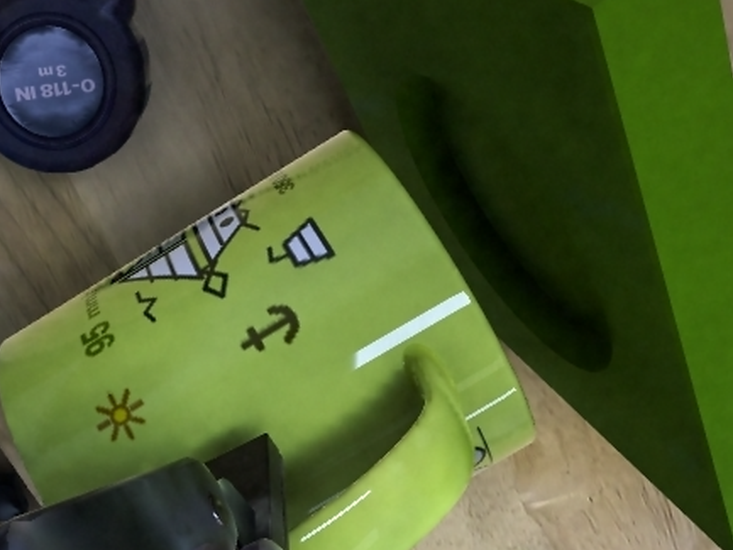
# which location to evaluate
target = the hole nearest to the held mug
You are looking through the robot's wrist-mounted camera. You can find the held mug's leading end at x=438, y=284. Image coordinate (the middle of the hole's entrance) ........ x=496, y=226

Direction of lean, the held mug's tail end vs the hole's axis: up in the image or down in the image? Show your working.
Leading end at x=438, y=284
50 mm back along its center line: x=254, y=394
If it were straight, that would be at x=259, y=403
The difference has a component of 11.1 px up in the image
At about 4.2 px/mm, that's 11.1 / 4.2 = 2.6 mm
Its tail end leans asin(2.6 / 50) = 3° that way, so its leading end points down in the image
Answer: Up
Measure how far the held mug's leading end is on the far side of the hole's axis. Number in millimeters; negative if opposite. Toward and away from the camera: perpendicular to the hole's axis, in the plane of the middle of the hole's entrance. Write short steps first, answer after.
Leading end at x=438, y=284, hole at x=496, y=226
Gap along the axis ≈ 21.9 mm
Pushed straight in, it lands at x=518, y=231
Its miss has a component of 15.2 px closer to the camera
Scale that way ≈ 1.15 px/mm
Offset = 15.2 / 1.15 = 13.2 mm
Answer: -13.2
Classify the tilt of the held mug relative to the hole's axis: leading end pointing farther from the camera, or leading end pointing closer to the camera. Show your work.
If it were straight, the held mug would be seen about 80° from end-on
It's seen about 83° from end-on
Its tail end leans 83 - 80 = 3° farther from the camera, so its leading end points closer to the camera
Answer: Closer
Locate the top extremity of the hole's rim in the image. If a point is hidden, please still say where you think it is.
x=397, y=82
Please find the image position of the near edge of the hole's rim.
x=542, y=193
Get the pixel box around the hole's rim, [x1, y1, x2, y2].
[396, 73, 611, 371]
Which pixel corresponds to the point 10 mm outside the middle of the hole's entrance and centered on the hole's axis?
x=461, y=249
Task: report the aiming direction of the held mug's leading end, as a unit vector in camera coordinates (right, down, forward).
[0.85, -0.51, -0.14]
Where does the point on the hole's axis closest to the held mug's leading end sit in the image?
x=420, y=277
